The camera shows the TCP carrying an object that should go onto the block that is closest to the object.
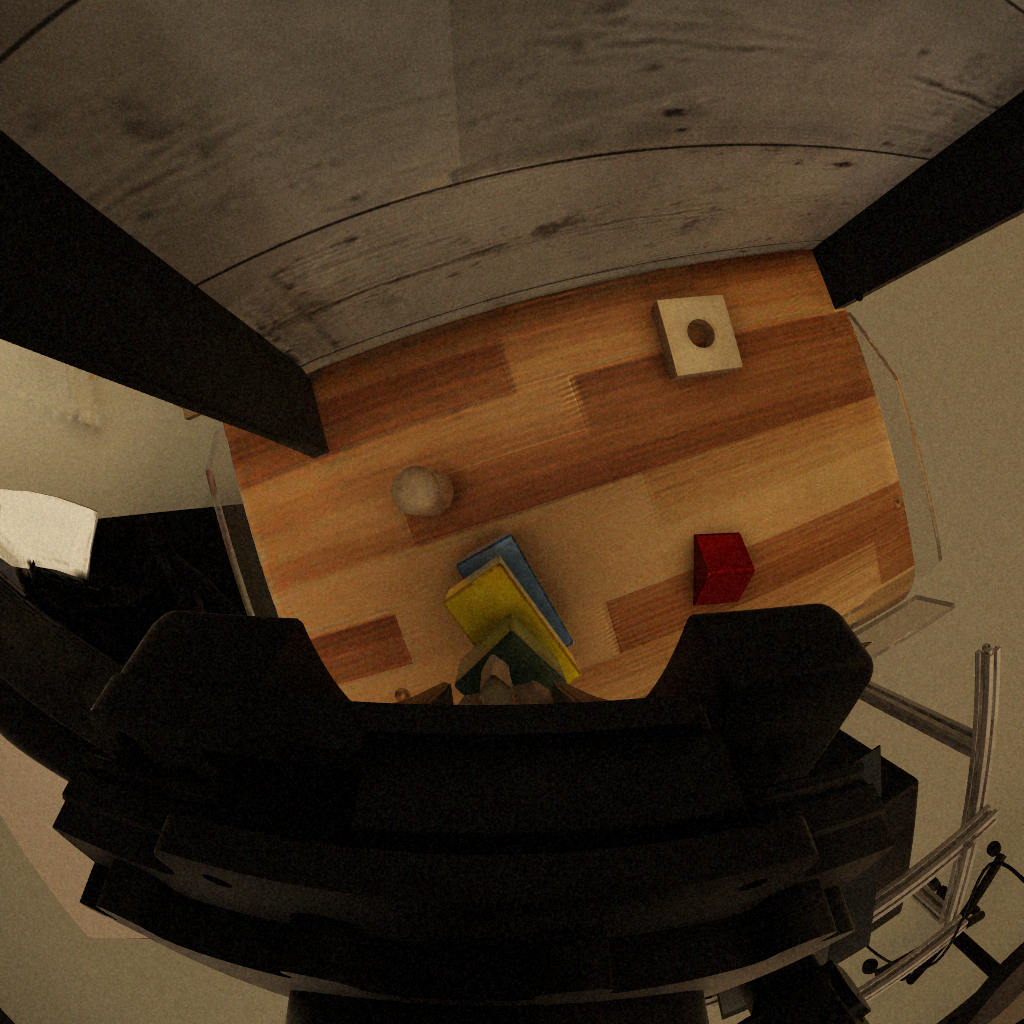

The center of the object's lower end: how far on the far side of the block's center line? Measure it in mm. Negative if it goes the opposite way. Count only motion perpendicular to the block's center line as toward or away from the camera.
+2.3
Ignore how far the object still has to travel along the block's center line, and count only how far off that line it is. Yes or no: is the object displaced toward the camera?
No
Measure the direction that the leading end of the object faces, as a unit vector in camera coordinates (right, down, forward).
[-0.03, 0.04, 1.00]
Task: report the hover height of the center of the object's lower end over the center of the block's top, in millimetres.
6.9
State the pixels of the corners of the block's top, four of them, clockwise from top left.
(452, 686), (511, 630), (569, 683), (511, 737)
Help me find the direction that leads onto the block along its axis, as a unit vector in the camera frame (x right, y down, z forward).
[-0.04, -0.02, 1.00]
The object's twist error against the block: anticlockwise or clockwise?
The twist error is anticlockwise.
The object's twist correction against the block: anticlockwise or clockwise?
The twist correction is clockwise.
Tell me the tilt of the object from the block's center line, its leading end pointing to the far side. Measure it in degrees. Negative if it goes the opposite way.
+3
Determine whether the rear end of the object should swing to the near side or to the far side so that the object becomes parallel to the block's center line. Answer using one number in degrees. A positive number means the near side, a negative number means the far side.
-3
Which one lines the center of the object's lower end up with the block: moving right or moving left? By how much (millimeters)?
3.8 mm right
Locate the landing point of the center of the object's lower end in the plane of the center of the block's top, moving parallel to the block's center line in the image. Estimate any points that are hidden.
(501, 693)
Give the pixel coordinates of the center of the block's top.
(511, 686)
